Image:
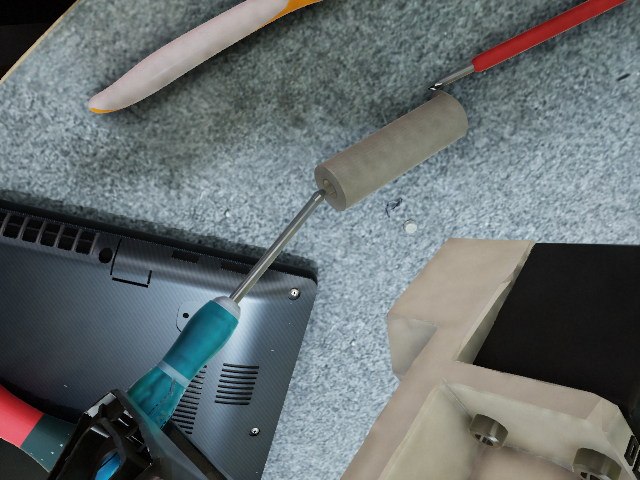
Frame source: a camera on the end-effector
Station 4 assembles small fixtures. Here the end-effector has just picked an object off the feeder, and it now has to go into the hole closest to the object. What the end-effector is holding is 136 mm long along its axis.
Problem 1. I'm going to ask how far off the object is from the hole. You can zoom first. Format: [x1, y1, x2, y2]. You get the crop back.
[250, 140, 370, 260]
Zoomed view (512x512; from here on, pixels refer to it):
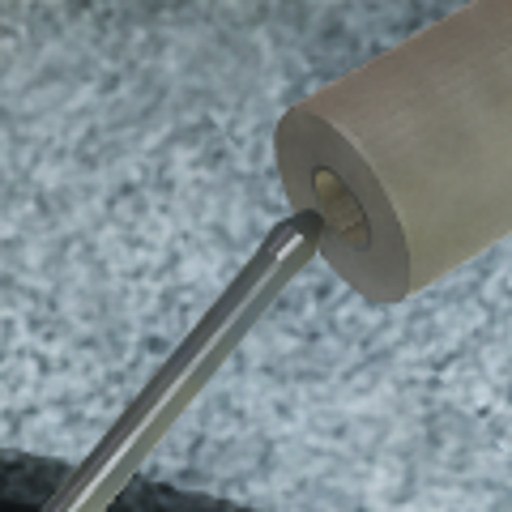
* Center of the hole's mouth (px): (341, 208)
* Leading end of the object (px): (314, 215)
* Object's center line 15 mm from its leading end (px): (209, 348)
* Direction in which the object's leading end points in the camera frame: [0.57, -0.75, 0.34]
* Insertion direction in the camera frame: [0.79, -0.51, 0.35]
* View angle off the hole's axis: 66°
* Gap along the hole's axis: 2.4 mm
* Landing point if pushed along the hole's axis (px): (337, 201)
